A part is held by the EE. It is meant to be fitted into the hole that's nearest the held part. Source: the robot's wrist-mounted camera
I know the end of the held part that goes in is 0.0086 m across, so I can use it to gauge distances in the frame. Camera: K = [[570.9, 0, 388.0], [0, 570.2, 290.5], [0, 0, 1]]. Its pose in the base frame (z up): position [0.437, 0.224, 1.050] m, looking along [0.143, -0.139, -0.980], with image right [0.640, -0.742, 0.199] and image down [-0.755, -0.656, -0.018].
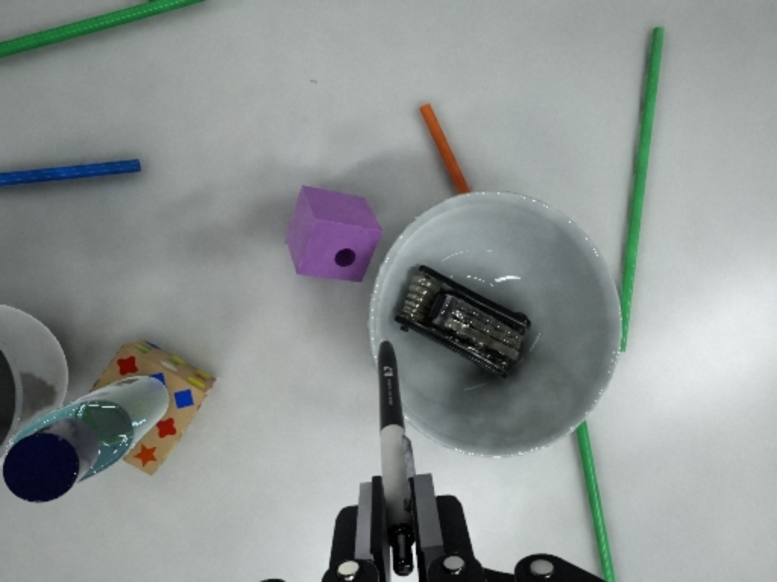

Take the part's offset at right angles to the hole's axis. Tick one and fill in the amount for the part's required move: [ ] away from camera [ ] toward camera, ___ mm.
Toward camera, 3.7 mm
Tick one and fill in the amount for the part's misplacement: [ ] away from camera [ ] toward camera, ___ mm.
Away from camera, 3.7 mm
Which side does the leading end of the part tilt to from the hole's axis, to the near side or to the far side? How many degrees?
far side, 22 deg
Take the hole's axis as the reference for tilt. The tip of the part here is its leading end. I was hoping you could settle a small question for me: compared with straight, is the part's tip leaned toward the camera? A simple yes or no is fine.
No
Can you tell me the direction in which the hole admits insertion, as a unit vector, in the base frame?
[0.37, 0.52, -0.77]
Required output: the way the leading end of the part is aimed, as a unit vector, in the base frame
[0.38, 0.14, -0.91]
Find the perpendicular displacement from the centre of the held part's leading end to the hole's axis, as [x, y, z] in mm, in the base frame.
[-0.8, 3.5, 2.0]
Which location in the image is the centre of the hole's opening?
[345, 257]
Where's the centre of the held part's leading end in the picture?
[385, 340]
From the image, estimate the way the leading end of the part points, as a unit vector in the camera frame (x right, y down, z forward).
[-0.04, -0.36, 0.93]
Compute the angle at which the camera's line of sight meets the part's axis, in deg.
26 deg
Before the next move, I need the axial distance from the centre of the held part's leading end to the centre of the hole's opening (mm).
68.0 mm
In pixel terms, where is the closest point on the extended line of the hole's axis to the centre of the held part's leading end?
[379, 337]
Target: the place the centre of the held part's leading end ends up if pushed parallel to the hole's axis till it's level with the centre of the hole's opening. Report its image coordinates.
[350, 261]
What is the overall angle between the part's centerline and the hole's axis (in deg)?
23 deg
